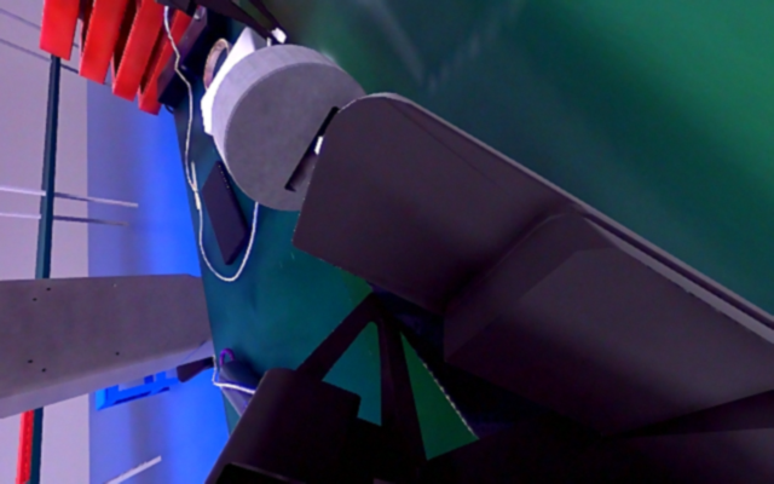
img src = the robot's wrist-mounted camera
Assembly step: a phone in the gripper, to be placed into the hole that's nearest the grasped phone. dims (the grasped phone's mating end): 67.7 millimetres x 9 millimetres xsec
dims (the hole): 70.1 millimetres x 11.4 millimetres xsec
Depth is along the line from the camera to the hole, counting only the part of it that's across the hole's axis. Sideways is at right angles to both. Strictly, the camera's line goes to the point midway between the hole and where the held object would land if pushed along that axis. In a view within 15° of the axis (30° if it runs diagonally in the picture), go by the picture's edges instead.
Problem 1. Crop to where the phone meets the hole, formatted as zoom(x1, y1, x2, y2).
zoom(200, 40, 410, 250)
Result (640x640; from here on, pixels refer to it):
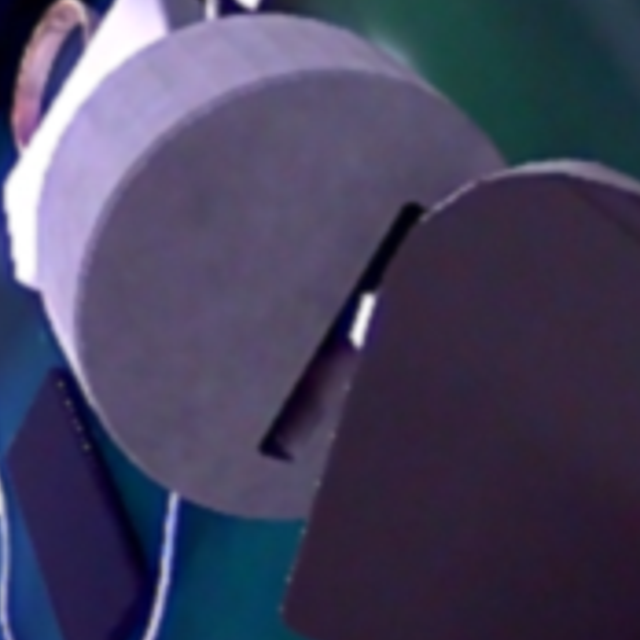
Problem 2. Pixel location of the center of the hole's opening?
[345, 343]
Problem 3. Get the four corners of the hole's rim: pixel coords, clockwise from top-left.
[408, 196], [445, 223], [293, 463], [254, 452]
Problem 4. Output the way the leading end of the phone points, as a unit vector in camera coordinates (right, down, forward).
[-0.57, -0.70, 0.43]
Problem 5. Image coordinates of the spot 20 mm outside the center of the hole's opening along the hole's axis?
[385, 391]
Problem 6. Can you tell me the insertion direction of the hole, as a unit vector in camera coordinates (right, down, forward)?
[-0.57, -0.71, 0.42]
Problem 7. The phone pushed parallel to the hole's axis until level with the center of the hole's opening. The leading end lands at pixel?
[346, 292]
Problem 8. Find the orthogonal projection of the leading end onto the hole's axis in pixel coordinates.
[365, 367]
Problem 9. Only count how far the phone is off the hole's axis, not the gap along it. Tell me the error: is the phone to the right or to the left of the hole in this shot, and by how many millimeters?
To the right, 7.7 millimeters
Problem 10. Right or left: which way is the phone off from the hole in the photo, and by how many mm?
Right, 7.7 mm
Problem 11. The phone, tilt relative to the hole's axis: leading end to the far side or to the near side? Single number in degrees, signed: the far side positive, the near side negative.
1
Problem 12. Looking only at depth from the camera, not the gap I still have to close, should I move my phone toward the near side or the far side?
Toward the far side.
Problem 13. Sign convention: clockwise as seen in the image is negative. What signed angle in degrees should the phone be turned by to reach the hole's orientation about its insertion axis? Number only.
-15
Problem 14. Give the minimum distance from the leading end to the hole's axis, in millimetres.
12.6
